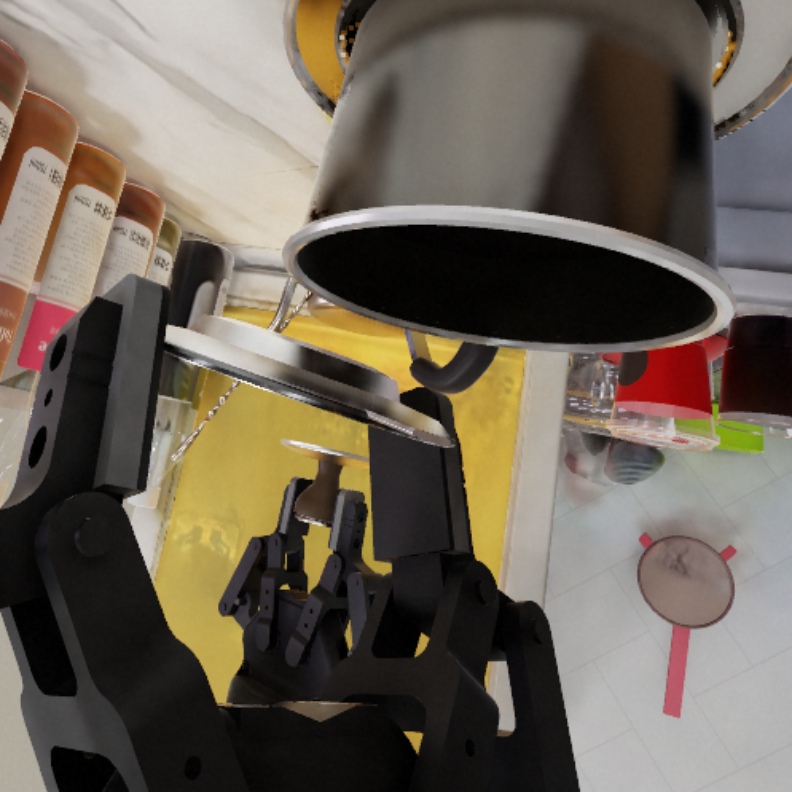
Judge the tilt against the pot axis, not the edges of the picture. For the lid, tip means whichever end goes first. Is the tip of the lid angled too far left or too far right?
Too far right
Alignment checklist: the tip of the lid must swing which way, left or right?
left
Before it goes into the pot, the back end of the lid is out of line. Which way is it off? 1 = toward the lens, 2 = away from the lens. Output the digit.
2
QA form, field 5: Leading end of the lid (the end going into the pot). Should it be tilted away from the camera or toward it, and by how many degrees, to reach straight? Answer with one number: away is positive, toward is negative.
6.3°
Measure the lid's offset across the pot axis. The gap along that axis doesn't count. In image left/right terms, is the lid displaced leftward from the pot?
Yes
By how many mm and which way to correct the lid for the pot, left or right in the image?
33.7 mm right
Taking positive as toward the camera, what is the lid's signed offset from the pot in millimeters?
-21.5 mm
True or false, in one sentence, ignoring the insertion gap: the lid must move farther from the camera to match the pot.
False, it must not move farther from the camera.
